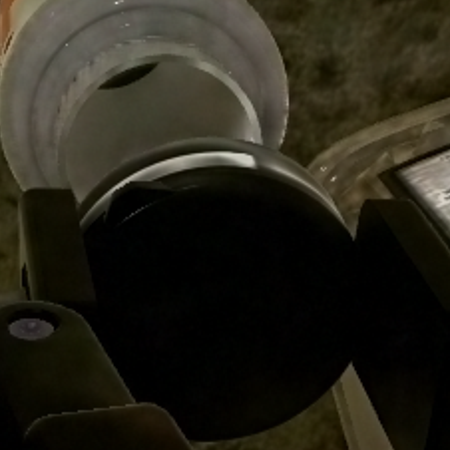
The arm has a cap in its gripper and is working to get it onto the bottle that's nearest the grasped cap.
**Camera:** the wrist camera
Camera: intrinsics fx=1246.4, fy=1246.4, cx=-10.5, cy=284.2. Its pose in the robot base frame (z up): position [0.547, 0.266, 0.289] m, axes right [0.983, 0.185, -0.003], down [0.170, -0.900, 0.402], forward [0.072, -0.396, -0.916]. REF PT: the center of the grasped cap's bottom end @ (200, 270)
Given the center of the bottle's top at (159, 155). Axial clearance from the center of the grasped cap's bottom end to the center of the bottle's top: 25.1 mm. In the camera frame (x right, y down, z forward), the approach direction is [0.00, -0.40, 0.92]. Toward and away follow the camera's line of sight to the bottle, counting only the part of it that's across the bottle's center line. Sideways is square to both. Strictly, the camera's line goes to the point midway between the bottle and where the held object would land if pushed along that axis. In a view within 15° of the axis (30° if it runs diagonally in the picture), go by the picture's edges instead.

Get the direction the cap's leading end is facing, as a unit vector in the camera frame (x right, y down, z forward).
[0.02, -0.47, 0.88]
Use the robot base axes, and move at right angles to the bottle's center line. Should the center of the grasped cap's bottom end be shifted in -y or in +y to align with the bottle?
+y
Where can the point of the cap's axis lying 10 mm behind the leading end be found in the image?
(210, 305)
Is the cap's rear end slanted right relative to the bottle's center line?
No
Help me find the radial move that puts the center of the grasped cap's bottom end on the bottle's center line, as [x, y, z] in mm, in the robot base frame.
[-4.7, 7.9, 0.0]
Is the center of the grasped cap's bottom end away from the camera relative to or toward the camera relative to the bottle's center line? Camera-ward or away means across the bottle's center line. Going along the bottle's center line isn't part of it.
Away
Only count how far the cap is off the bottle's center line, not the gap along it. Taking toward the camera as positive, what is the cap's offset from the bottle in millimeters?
-9.2 mm
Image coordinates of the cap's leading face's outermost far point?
(245, 382)
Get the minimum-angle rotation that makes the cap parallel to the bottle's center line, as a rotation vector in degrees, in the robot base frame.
[-5, 0, 0]
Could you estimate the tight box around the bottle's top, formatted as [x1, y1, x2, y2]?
[57, 54, 262, 250]
